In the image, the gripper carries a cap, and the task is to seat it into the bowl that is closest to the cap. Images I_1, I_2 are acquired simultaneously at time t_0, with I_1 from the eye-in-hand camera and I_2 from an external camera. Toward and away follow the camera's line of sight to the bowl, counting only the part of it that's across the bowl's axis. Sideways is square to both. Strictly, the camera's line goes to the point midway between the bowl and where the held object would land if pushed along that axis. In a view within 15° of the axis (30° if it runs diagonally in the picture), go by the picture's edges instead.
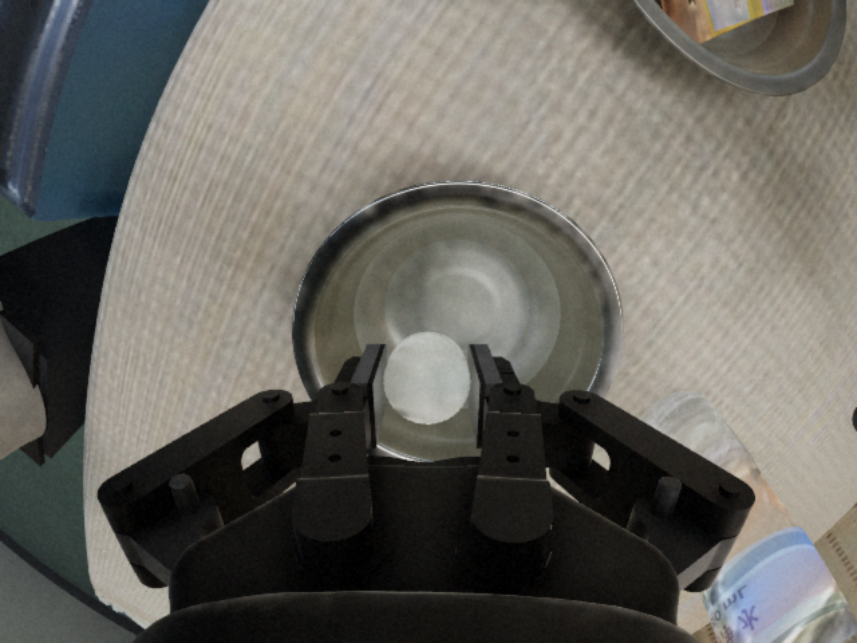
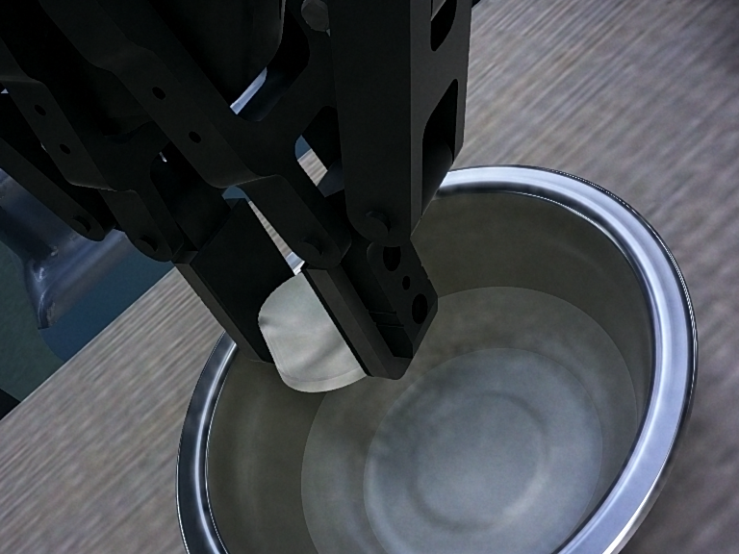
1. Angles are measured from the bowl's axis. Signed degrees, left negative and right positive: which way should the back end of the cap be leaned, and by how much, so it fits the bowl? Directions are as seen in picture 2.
-16.0°

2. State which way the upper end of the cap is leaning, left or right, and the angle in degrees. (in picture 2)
Right, 16.0 degrees

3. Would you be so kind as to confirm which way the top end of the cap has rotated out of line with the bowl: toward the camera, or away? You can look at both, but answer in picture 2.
Away

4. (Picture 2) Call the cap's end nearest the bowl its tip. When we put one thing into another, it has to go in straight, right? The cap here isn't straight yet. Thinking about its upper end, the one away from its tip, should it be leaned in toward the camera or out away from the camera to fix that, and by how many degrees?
In toward the camera, 9.2 degrees.

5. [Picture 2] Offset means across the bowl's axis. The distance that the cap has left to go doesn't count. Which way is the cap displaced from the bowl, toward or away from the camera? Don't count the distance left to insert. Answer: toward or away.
away

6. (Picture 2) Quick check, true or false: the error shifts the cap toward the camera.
False
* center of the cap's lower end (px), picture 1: (427, 372)
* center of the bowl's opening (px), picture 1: (459, 357)
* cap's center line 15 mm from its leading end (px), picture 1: (426, 382)
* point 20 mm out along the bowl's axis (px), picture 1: (460, 384)
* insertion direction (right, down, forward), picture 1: [0.04, -0.42, 0.91]
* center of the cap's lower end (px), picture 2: (338, 349)
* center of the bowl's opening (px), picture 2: (400, 372)
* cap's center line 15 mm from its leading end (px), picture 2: (316, 299)
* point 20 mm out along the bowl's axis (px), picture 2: (360, 326)
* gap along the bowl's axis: 10.4 mm
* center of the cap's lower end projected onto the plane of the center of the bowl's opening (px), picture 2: (359, 371)
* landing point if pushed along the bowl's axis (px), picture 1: (428, 359)
